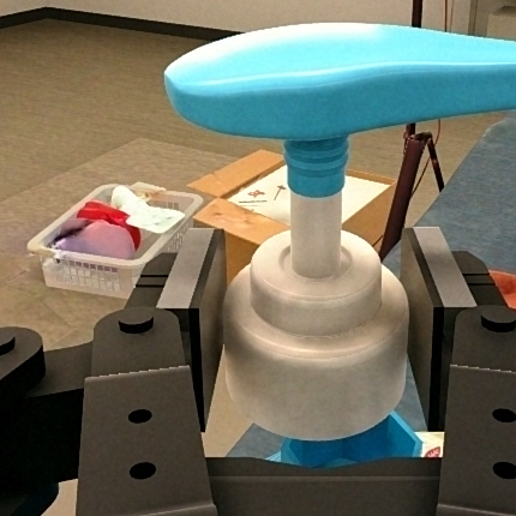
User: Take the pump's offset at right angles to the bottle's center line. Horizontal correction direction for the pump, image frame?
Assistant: right
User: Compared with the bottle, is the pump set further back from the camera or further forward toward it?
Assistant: Further forward
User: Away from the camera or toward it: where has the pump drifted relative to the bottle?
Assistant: Toward it
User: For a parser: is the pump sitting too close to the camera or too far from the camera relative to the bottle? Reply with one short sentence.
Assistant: It is too close to the camera.
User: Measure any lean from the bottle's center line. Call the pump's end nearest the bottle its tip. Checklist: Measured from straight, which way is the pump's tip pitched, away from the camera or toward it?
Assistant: The tip is pitched 7° away from the camera.
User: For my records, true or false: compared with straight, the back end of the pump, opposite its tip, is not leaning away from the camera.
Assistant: True
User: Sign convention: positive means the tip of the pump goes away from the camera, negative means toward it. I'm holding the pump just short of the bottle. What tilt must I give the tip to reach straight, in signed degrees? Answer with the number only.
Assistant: -7
